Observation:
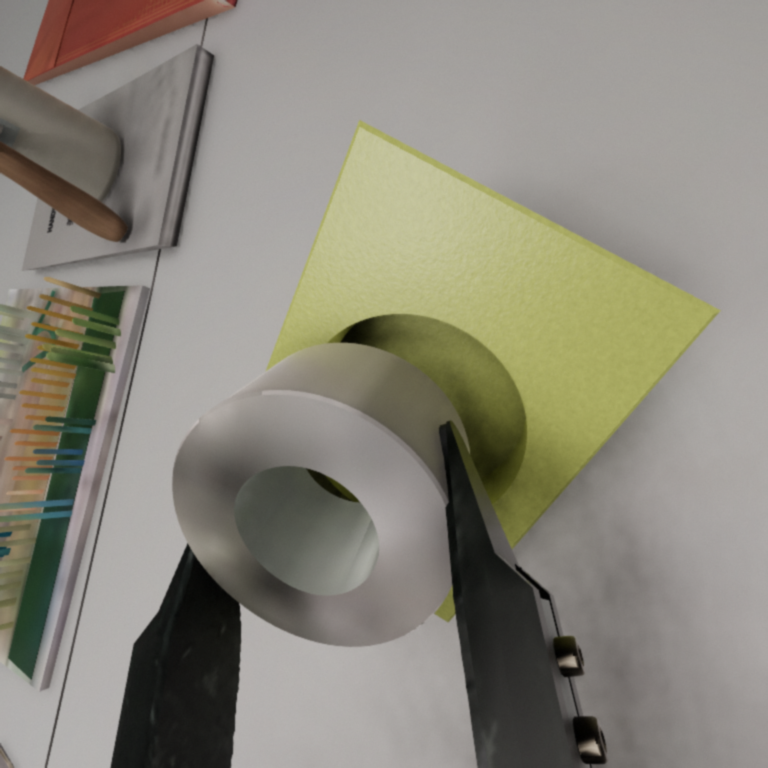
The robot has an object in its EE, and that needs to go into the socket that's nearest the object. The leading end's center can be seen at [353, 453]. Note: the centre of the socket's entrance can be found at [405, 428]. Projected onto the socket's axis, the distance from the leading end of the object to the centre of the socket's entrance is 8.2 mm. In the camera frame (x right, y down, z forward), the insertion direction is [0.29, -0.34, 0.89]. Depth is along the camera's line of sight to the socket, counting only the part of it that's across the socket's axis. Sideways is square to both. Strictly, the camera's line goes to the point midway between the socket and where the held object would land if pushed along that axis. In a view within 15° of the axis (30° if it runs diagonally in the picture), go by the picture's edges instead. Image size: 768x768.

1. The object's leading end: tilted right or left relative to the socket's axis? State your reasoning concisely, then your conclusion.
Leading end at [353, 453]
30 mm back along its center line: [308, 525]
If it were straight, that would be at [302, 522]
The difference has a component of 7.1 px right
At about 4.76 px/mm, that's 7.1 / 4.76 = 1.5 mm
Its back end leans asin(1.5 / 30) = 3° that way, so its leading end points left
Answer: left

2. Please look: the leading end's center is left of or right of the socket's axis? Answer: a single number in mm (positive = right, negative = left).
-8.2

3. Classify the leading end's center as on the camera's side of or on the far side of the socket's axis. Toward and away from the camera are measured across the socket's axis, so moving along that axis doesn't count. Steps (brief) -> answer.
Leading end at [353, 453], socket at [405, 428]
Gap along the axis ≈ 8.2 mm
Pushed straight in, it lands at [363, 439]
Its miss has a component of 32.8 px away from the camera
Scale that way ≈ 3.02 px/mm
Offset = 32.8 / 3.02 = 10.9 mm
Answer: far side

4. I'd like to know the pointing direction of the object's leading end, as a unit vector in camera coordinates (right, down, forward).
[0.25, -0.36, 0.90]

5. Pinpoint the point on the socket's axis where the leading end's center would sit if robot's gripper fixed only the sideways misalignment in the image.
[397, 442]
